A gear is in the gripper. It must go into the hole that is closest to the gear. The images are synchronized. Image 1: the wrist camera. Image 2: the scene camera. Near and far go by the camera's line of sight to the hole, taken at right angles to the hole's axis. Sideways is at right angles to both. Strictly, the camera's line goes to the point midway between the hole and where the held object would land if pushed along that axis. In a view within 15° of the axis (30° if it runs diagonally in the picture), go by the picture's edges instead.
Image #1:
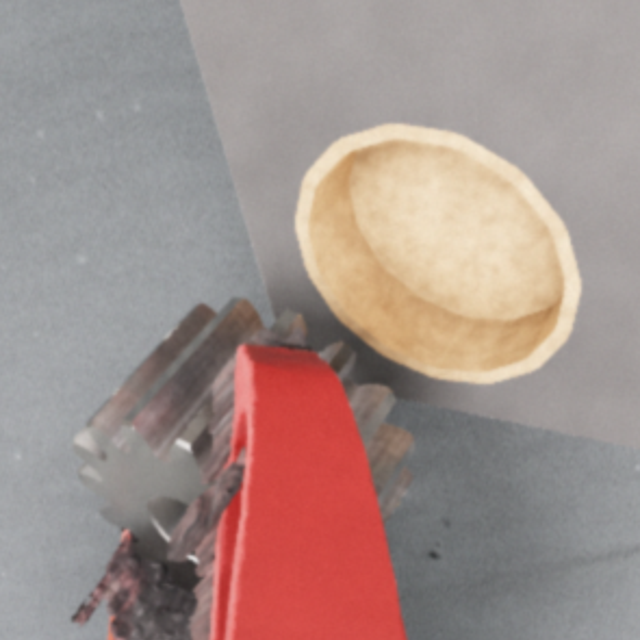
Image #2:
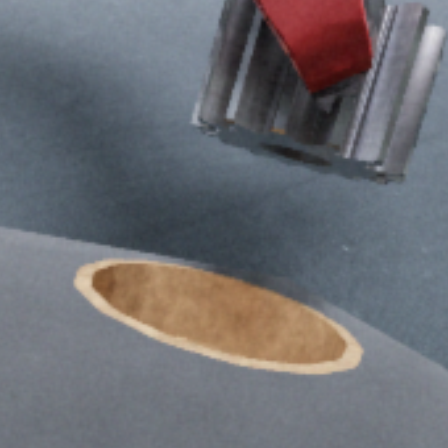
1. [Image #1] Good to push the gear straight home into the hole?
Not yet. Move the gear 4.3 mm to the right and 14.0 mm nearer to the camera. Then push it straight in.
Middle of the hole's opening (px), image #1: (430, 264)
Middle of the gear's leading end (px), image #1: (289, 409)
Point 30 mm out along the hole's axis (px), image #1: (345, 383)
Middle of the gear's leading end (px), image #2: (294, 155)
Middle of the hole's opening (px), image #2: (220, 303)
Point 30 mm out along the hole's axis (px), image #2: (266, 135)
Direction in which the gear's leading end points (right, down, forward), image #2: [-0.28, 0.96, 0.04]
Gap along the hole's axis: 29.2 mm
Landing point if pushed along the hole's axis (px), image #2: (254, 295)
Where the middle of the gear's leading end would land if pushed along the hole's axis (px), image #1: (373, 298)
